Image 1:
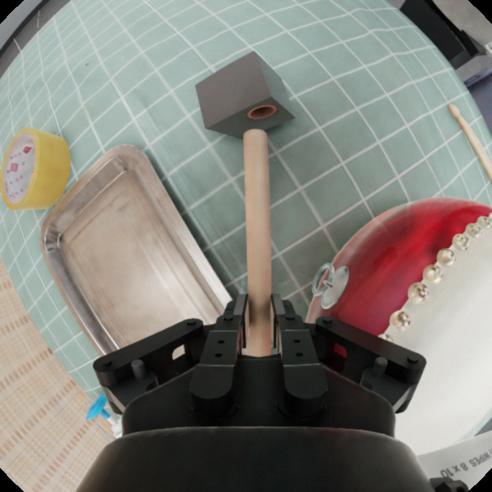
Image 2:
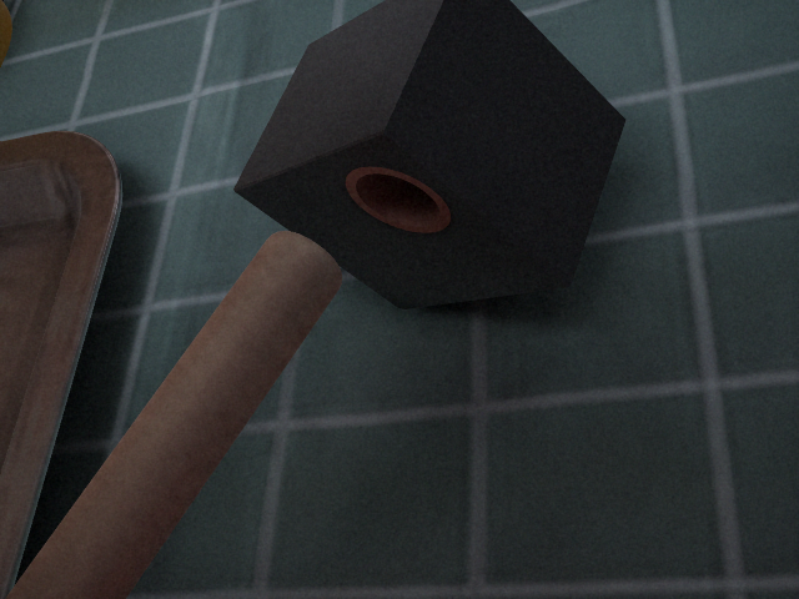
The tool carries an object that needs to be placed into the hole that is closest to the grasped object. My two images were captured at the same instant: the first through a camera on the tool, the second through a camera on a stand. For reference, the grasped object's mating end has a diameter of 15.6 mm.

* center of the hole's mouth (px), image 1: x=262, y=112
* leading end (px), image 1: x=255, y=131
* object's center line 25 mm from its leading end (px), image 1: x=256, y=167
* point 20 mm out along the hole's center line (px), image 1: x=269, y=137
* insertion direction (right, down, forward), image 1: [-0.24, -0.96, -0.12]
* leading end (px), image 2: x=313, y=250
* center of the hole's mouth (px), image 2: x=397, y=201
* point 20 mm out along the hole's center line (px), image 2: x=357, y=292
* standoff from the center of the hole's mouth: 15.6 mm
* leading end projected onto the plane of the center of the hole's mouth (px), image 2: x=345, y=179
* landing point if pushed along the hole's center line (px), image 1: x=249, y=111

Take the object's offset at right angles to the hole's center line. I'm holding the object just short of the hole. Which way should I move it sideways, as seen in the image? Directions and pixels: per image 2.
Right.

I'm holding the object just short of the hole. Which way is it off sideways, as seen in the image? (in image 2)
Left.

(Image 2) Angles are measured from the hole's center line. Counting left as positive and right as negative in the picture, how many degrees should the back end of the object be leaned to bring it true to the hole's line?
-10°

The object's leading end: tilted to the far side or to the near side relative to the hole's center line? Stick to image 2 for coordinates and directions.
near side

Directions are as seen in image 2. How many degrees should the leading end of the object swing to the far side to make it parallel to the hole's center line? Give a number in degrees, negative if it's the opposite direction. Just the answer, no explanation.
7

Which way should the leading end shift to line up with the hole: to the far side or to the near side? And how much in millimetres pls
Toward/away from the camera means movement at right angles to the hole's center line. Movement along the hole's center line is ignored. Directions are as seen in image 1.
far side, 6.2 mm
